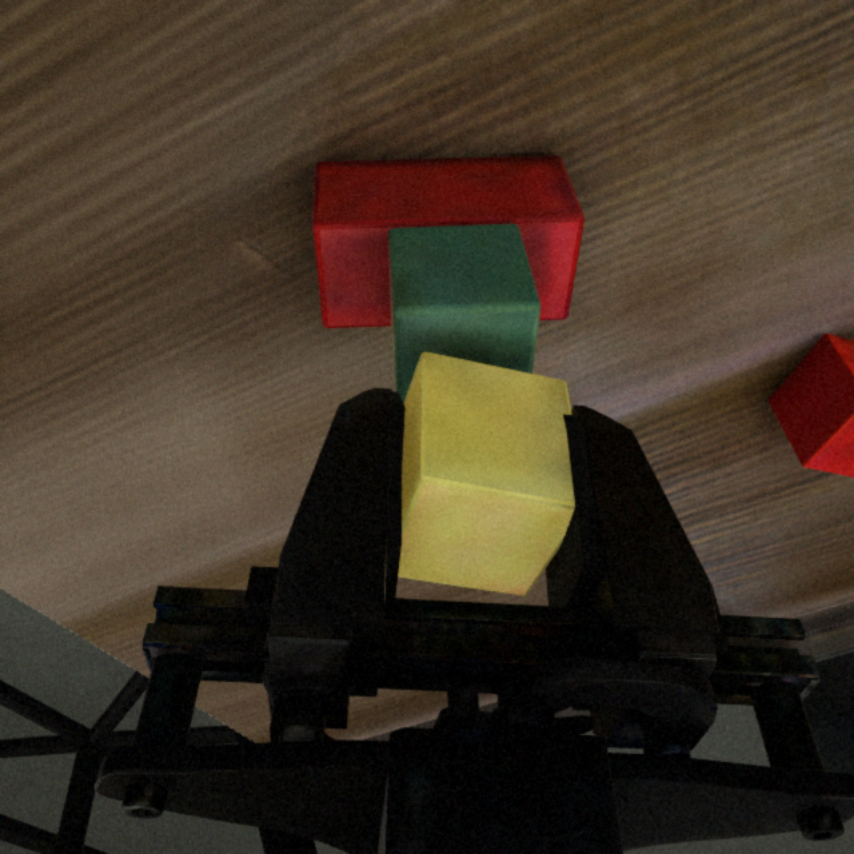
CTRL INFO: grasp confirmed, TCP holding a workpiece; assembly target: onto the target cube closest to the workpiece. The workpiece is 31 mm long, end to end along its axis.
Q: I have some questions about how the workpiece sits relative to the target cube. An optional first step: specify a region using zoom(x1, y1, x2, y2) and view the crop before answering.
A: zoom(300, 240, 680, 620)
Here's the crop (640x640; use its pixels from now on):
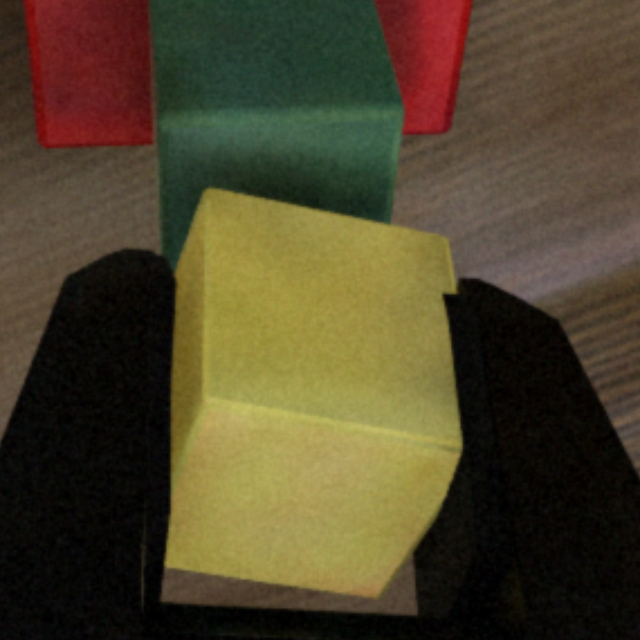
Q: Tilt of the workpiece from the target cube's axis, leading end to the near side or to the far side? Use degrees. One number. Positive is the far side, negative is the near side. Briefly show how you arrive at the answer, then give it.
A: If it were straight, the workpiece would be seen about 45° from end-on
It's seen about 46° from end-on
Its back end leans 46 - 45 = 1° to the far side, so its leading end points to the near side
=> -1
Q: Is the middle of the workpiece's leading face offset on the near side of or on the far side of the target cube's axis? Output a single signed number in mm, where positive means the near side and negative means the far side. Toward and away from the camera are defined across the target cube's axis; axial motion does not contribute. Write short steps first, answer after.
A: Leading end at x=290, y=295, target cube at x=278, y=209
Gap along the axis ≈ 11.7 mm
Pushed straight on, it lands at x=279, y=229
Its miss has a component of 20.2 px to the far side
Scale that way ≈ 6.03 px/mm
Offset = 20.2 / 6.03 = 3.3 mm
=> -3.3
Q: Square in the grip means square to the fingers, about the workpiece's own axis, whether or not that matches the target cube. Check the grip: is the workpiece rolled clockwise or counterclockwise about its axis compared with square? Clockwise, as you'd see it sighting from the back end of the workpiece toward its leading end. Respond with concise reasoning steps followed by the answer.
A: Across its leading end, its midline runs from x=172, y=272 to x=404, y=317
Square in the fingers, that would run from x=169, y=288 to x=410, y=303
So it's rolled about 10° clockwise
=> Clockwise
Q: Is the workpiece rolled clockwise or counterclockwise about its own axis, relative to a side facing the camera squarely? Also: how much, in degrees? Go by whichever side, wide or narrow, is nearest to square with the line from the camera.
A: 19 degrees clockwise
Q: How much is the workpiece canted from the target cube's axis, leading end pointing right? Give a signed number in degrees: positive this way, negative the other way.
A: 5
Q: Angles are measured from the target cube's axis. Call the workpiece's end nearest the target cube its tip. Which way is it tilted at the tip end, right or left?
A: right
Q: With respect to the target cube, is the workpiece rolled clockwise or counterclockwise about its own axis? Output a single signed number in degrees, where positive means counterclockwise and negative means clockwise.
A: -15
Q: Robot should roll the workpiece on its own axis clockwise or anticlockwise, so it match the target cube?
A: anticlockwise
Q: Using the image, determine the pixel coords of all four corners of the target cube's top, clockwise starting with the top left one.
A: x=156, y=118, x=408, y=107, x=384, y=289, x=162, y=299
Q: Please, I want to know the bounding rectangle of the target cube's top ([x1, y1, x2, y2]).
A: [156, 107, 408, 299]
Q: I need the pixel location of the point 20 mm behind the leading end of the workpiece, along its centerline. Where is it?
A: x=296, y=428
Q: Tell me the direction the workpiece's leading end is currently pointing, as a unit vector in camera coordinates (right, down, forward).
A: [0.01, -0.73, 0.68]
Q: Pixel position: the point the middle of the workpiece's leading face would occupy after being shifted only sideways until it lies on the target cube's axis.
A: x=289, y=275
